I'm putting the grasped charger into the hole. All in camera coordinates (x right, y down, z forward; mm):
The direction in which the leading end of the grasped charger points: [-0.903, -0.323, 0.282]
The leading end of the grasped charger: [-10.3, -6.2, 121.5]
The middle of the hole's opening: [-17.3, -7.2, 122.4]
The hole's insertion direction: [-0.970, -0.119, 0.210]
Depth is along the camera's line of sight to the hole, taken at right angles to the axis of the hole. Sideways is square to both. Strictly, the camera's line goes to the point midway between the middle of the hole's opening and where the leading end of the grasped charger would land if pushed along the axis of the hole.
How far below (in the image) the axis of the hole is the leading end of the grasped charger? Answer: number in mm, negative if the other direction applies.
+0.1
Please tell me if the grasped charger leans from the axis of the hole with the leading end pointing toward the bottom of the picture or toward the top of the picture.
up
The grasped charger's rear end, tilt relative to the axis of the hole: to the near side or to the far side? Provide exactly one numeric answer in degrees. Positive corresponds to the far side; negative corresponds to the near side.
-5
